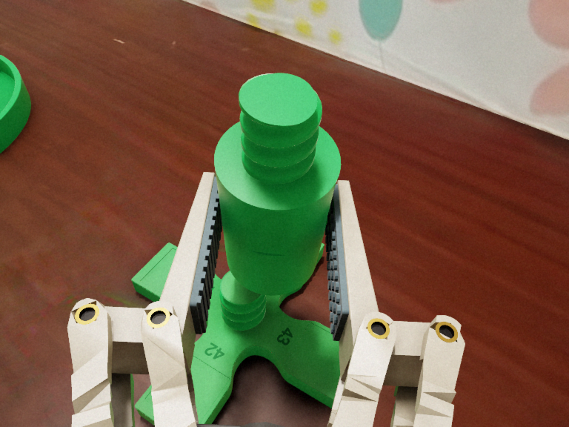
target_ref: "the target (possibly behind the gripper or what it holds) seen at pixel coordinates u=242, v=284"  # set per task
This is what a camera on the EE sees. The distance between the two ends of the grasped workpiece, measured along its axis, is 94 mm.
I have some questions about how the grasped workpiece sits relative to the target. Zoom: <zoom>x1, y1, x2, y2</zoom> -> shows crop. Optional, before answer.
<zoom>150, 80, 440, 370</zoom>
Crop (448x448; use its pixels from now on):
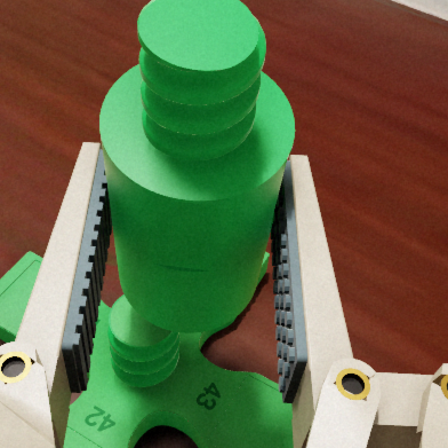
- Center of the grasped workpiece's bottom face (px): (188, 267)
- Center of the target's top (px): (142, 316)
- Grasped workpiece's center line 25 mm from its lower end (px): (191, 223)
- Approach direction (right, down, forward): [-0.05, 0.68, 0.73]
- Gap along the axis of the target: 21.1 mm
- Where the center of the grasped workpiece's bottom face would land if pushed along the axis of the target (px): (187, 307)
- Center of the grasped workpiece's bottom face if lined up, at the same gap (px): (140, 276)
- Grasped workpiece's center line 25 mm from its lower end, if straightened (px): (191, 210)

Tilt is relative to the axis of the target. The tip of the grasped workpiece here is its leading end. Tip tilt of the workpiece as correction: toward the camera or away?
As correction, the tip should be tilted 9° toward the camera.

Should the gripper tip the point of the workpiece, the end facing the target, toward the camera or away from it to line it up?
Toward the camera

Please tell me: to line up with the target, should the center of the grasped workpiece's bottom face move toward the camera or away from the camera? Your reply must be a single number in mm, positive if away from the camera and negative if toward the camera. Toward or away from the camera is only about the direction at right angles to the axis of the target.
-3.5

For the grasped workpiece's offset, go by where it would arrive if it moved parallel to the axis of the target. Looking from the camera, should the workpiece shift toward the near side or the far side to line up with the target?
Near side

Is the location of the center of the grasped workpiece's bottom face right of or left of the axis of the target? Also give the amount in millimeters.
Right, 14.4 mm
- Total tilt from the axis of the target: 9°
